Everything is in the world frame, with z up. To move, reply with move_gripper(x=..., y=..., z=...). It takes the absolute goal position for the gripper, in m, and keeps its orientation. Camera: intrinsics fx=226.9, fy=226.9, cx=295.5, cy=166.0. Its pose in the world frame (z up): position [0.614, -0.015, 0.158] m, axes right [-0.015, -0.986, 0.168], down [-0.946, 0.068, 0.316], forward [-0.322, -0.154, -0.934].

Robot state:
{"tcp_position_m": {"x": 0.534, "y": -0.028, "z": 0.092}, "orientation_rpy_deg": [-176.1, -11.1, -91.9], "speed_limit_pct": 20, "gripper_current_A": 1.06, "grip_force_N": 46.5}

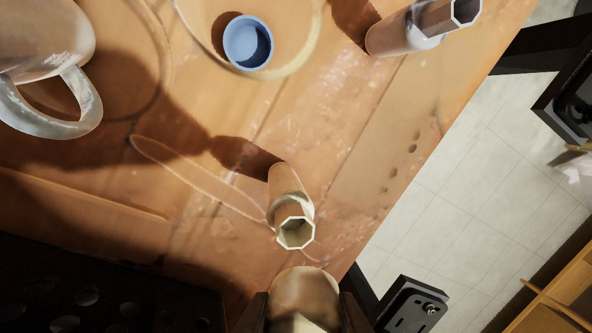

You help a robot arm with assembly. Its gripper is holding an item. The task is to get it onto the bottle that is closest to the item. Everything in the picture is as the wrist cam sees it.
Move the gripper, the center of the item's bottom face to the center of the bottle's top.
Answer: move_gripper(x=0.537, y=-0.030, z=0.058)
